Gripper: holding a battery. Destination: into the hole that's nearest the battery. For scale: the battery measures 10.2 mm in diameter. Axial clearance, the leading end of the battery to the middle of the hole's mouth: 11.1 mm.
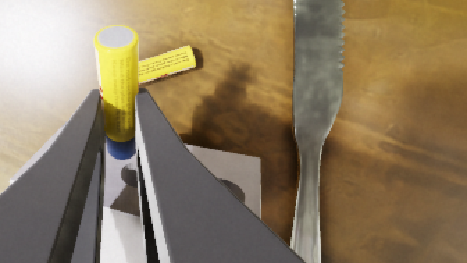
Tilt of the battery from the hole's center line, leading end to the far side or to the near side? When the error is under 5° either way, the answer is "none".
Far side

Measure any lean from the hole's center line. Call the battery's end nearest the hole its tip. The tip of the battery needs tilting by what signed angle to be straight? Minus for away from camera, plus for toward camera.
+19°

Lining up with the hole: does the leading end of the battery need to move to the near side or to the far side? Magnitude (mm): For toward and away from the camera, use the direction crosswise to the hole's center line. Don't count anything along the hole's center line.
0.7 mm to the far side
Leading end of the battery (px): [122, 148]
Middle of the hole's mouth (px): [140, 173]
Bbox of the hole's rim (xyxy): [120, 161, 160, 188]
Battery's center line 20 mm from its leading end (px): [120, 107]
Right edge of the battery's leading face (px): [138, 148]
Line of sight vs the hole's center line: 49°
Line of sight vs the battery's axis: 34°
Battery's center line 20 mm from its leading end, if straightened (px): [120, 93]
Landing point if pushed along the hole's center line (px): [123, 175]
